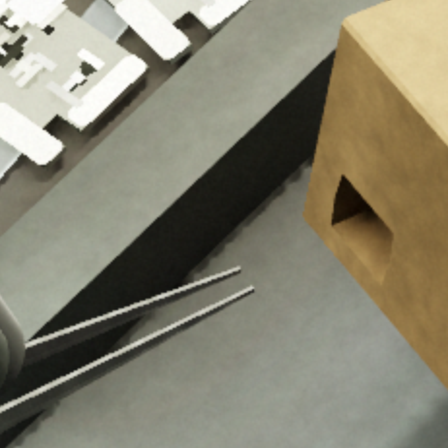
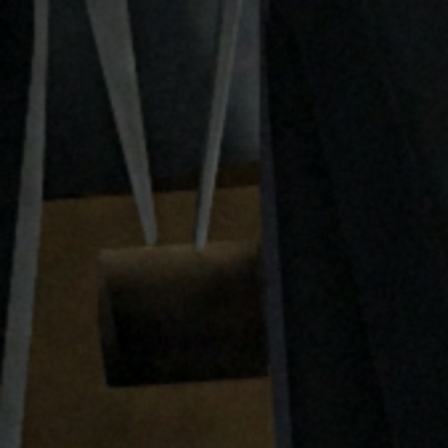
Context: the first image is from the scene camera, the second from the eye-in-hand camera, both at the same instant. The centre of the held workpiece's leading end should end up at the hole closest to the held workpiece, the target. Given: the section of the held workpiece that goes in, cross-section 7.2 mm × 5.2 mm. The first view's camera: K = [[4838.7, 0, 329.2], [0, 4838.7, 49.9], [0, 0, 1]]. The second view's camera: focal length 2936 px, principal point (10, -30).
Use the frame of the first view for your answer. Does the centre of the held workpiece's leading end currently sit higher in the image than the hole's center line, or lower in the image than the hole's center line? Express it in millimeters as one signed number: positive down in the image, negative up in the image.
0.0

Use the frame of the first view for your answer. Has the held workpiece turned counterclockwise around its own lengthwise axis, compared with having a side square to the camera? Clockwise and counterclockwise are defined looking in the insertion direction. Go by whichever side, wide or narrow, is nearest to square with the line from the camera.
yes

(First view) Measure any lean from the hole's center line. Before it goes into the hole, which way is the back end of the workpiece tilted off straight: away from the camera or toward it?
The back end is tilted 4.6° away from the camera.

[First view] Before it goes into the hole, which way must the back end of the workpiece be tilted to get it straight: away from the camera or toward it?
The back end must be tilted 4.6° toward the camera.

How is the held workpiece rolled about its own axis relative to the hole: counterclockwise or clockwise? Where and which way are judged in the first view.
clockwise

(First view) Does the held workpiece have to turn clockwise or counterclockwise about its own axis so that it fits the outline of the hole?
counterclockwise

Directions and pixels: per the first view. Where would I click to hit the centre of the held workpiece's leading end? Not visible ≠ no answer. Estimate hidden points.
(246, 279)

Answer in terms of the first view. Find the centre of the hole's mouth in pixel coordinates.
(362, 229)

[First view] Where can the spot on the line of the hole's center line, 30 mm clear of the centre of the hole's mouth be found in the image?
(156, 318)

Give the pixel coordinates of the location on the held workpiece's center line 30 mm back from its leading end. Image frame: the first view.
(29, 377)

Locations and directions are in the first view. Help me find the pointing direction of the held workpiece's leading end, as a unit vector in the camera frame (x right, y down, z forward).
[0.84, -0.37, 0.40]

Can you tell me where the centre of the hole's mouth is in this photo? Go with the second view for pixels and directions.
(183, 313)

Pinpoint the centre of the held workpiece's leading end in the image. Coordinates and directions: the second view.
(175, 240)

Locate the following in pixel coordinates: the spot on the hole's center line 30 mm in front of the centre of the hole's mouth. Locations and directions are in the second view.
(168, 174)

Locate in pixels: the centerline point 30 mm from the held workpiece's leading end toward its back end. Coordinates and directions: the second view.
(170, 34)

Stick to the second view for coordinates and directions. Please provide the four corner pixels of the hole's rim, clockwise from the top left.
(93, 250), (264, 238), (275, 376), (101, 388)

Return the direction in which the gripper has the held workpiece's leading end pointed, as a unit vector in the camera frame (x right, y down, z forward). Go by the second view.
[0.06, 0.45, 0.89]

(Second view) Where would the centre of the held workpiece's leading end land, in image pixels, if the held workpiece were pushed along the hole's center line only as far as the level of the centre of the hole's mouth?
(183, 313)

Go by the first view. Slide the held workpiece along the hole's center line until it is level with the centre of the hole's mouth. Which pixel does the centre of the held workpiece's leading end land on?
(362, 229)
